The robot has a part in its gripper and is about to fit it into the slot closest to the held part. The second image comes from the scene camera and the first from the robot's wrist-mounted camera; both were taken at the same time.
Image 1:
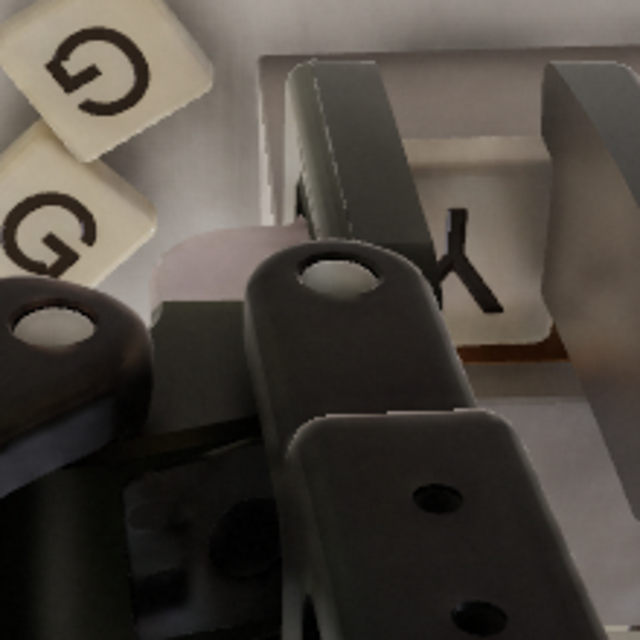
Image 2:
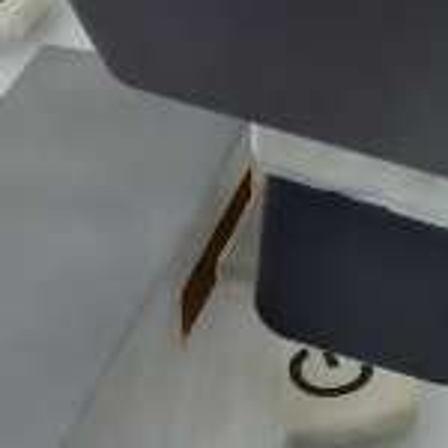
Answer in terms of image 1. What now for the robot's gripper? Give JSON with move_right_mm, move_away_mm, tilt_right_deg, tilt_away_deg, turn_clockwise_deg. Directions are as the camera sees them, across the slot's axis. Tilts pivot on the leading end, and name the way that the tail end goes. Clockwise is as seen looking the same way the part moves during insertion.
{"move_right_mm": 4.0, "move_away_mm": 1.8, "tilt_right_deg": -3, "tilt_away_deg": 2, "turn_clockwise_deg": 5}
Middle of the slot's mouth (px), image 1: (485, 341)
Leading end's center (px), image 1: (439, 335)
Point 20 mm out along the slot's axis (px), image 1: (489, 146)
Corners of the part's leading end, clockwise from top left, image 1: (327, 323), (539, 315), (552, 347), (336, 356)
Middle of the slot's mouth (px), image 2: (218, 249)
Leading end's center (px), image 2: (248, 216)
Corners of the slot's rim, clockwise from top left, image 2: (250, 164), (252, 209), (184, 342), (179, 295)
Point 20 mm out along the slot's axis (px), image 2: (419, 286)
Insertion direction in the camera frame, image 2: [-0.97, -0.17, 0.14]
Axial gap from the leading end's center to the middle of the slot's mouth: 2 mm
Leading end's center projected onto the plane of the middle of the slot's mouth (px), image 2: (232, 213)
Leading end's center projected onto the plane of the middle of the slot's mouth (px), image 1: (438, 350)
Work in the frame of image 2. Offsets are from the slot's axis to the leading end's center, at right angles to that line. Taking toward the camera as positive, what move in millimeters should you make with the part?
2 mm
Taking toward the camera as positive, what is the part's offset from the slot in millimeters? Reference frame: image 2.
-2 mm
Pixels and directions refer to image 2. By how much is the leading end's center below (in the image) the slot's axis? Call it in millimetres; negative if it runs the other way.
-4
